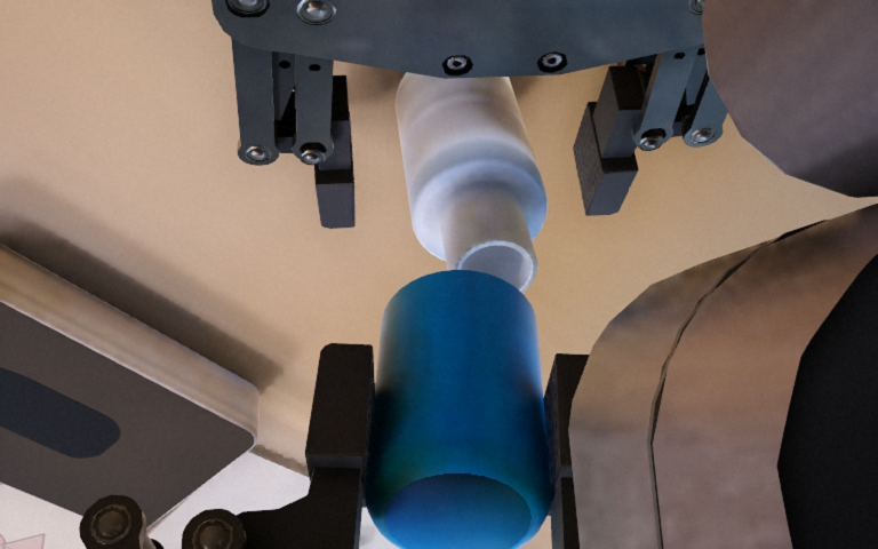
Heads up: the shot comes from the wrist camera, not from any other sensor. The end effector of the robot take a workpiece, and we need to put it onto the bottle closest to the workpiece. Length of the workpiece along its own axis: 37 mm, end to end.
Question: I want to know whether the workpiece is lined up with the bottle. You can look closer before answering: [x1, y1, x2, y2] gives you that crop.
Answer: [330, 159, 720, 549]
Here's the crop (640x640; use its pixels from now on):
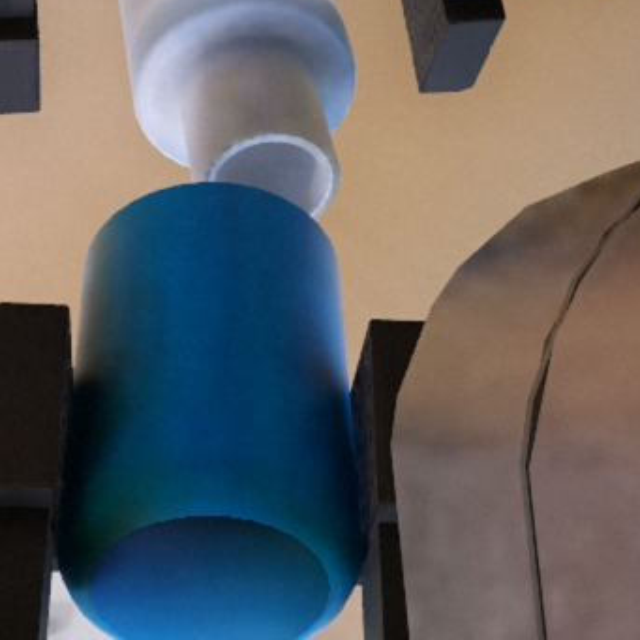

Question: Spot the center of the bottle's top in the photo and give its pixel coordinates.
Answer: [267, 184]

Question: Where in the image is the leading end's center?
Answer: [211, 279]

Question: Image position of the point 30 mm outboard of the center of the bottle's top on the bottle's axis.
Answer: [316, 392]

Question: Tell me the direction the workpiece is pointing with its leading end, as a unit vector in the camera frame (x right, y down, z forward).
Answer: [0.02, -0.65, 0.76]

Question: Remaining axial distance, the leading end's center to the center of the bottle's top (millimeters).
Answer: 13.8 mm

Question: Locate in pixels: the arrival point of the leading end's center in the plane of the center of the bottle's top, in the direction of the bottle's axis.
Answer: [195, 190]

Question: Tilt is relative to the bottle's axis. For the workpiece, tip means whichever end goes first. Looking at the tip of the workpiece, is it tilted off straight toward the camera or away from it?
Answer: Away

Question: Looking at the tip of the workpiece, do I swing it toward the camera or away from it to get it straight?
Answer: Toward

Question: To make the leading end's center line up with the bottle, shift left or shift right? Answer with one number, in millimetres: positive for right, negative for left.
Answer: 7.8

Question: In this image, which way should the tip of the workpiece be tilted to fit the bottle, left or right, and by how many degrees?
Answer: Left, 7 degrees

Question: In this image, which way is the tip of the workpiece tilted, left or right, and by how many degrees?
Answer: Right, 7 degrees
